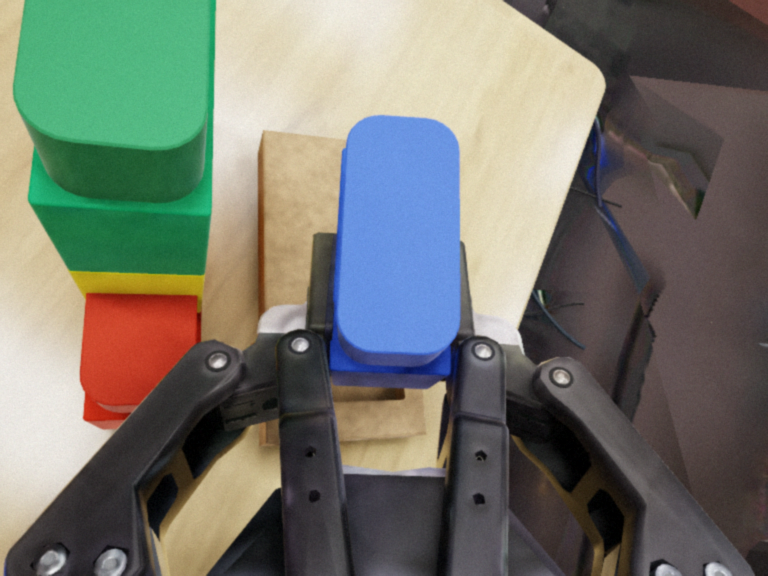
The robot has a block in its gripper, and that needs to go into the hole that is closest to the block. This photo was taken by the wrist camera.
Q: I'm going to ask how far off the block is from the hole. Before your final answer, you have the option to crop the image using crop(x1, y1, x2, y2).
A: crop(240, 200, 570, 530)
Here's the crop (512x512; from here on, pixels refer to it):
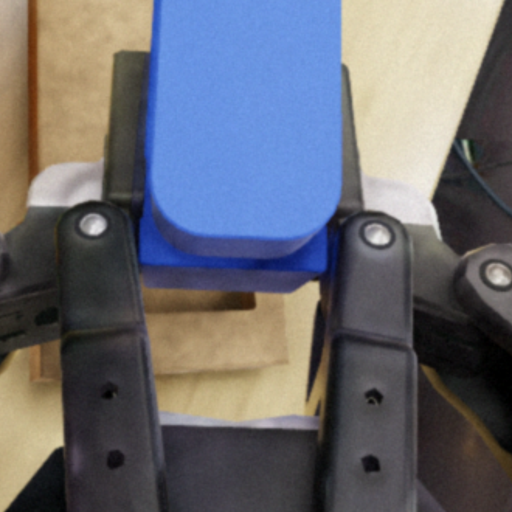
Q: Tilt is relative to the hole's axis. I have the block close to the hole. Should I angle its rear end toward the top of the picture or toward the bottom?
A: Top
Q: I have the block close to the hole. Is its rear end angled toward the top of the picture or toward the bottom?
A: Bottom
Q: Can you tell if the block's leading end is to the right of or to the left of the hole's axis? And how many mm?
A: right, 0.5 mm
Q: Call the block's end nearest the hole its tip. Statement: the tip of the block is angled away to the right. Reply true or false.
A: true
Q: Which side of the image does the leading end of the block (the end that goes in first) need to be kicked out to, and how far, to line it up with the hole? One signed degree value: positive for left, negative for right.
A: 14.8°
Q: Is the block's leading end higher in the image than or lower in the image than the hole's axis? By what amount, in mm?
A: higher, 0.3 mm
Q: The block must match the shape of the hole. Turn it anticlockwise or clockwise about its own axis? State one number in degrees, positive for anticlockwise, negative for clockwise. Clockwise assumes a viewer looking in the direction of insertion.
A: 5.6
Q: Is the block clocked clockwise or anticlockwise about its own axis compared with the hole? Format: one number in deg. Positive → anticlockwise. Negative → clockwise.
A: -5.6
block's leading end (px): (223, 142)
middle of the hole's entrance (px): (183, 178)
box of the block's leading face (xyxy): [142, 3, 297, 294]
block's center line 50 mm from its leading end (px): (245, 61)
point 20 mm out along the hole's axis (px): (207, 156)
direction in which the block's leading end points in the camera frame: [-0.07, 0.27, 0.96]
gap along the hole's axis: 29.8 mm
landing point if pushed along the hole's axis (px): (185, 177)
